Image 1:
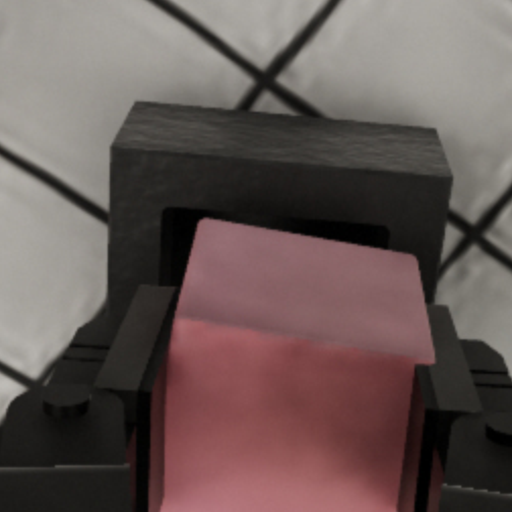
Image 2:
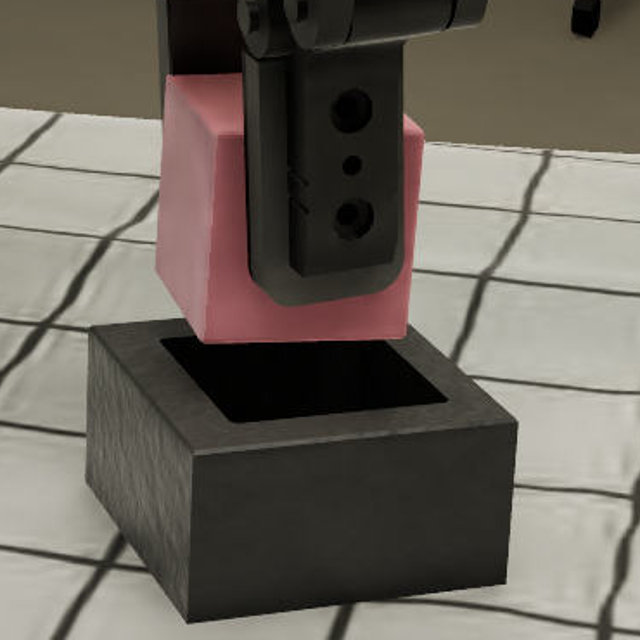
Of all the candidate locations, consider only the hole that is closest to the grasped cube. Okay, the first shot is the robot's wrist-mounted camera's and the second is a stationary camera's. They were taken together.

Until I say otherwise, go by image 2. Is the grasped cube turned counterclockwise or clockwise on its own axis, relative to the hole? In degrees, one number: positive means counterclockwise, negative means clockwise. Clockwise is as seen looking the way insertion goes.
-5
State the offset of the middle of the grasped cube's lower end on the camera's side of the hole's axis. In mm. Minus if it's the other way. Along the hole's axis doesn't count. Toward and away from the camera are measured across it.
-2.2
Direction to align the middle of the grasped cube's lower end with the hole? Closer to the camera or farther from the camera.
Closer
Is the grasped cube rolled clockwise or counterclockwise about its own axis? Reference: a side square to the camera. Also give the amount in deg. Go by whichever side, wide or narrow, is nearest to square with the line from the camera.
Counterclockwise, 16°
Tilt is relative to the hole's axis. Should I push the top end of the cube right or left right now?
Left
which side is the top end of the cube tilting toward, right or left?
right
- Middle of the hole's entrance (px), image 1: [268, 316]
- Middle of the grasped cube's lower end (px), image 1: [290, 327]
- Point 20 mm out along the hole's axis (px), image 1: [263, 376]
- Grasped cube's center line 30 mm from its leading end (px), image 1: [284, 437]
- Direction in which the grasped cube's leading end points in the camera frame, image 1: [0.00, -0.42, 0.91]
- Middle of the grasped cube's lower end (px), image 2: [277, 305]
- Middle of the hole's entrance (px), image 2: [300, 369]
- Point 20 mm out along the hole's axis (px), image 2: [306, 246]
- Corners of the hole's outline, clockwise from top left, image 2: [157, 338], [363, 320], [451, 402], [231, 424]
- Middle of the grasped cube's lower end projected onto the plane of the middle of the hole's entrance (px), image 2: [274, 363]
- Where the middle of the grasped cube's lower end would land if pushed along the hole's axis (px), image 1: [291, 301]
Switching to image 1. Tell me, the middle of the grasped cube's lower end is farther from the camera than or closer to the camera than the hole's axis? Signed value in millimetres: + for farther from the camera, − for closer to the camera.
-2.9
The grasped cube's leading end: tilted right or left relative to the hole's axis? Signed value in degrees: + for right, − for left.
0
